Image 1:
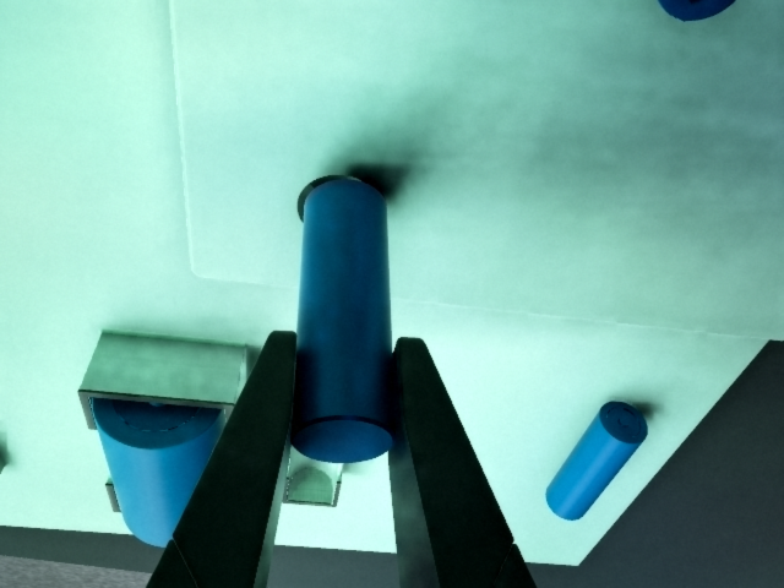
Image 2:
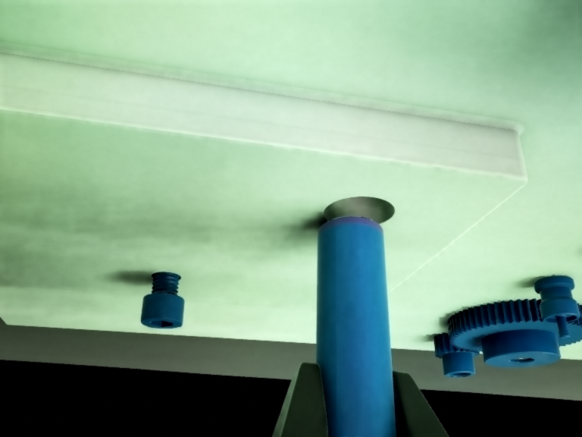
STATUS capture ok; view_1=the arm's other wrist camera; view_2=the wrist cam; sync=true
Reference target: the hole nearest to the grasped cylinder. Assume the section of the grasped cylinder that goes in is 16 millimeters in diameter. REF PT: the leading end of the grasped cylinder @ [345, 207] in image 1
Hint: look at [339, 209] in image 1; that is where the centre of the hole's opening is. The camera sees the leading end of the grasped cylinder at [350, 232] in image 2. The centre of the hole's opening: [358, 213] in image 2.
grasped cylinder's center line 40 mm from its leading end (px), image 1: [343, 387]
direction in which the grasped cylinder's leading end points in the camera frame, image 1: [-0.03, -0.79, 0.61]
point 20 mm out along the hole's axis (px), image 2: [362, 293]
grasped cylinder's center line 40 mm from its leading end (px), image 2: [354, 399]
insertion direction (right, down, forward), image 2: [0.01, -0.90, 0.43]
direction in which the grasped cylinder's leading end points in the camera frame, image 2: [0.04, -0.85, 0.53]
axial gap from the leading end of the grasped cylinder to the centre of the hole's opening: 4 mm
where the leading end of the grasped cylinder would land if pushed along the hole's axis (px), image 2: [349, 219]
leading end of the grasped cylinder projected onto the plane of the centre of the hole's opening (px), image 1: [346, 196]
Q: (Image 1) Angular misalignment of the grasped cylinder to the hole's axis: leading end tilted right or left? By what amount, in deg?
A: left, 2.9 degrees
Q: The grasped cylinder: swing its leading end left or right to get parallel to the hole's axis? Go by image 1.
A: right
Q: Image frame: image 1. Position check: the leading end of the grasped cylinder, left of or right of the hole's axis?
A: right
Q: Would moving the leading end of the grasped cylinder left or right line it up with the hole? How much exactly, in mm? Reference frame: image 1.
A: left, 1 mm
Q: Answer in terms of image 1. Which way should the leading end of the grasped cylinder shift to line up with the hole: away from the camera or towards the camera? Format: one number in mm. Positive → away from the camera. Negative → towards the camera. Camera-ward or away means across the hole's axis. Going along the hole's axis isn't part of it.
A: 4
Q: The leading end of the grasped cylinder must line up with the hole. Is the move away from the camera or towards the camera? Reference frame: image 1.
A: away
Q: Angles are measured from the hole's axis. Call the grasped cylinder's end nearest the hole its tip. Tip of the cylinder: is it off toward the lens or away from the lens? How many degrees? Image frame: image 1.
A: Toward the lens, 6.3°
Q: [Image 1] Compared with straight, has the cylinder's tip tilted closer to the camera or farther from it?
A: Closer to the camera.
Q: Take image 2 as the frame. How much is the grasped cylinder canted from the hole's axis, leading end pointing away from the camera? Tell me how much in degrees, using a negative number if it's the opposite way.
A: 6.9
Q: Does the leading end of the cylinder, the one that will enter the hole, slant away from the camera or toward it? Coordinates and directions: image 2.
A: away
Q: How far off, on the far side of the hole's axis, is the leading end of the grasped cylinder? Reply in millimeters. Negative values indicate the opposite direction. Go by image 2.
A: 3
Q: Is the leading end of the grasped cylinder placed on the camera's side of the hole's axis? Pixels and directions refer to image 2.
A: no
